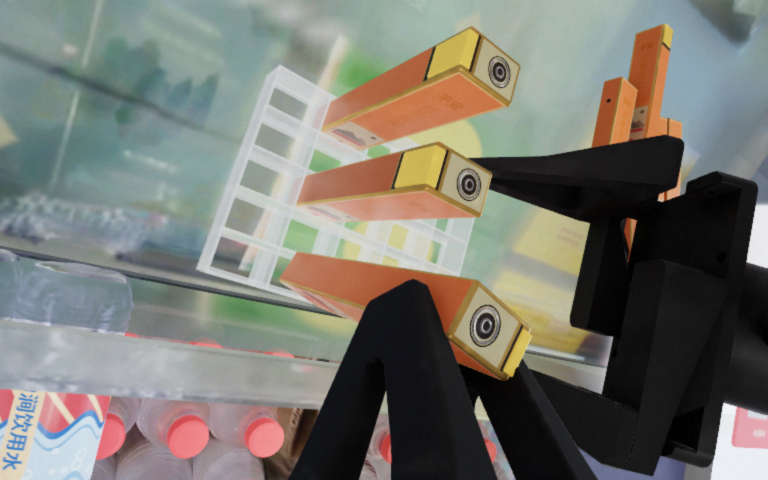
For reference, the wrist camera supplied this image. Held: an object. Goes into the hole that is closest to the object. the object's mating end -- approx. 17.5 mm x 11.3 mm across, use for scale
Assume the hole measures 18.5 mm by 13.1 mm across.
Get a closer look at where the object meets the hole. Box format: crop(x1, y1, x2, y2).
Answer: crop(220, 200, 390, 370)
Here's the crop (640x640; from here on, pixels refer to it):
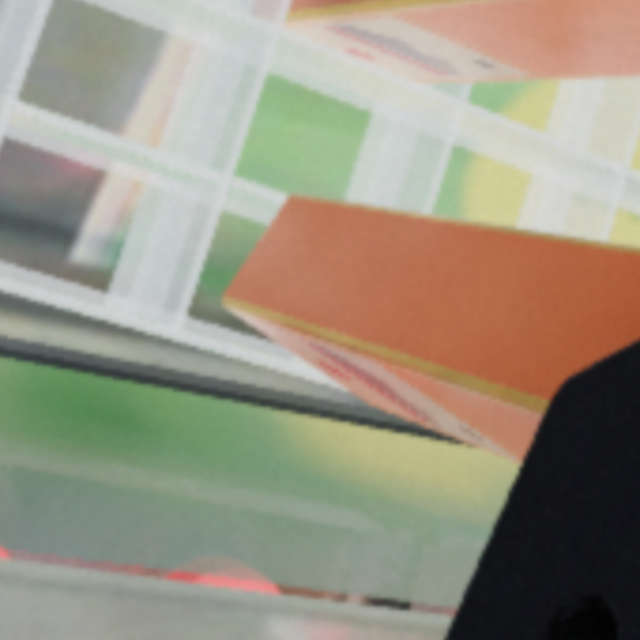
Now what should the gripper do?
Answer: Turn the object 15.8° counterclockwise, as seen from its tail end. Then slide it straight in.
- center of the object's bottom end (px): x=332, y=299
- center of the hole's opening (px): x=301, y=288
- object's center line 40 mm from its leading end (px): x=570, y=368
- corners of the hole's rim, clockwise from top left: x=230, y=186, x=412, y=249, x=368, y=386, x=181, y=331
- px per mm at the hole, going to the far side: 10.5
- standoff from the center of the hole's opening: 6.7 mm
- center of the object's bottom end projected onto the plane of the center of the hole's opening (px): x=302, y=292
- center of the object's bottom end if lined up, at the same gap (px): x=331, y=295
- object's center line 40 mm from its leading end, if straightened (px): x=575, y=357
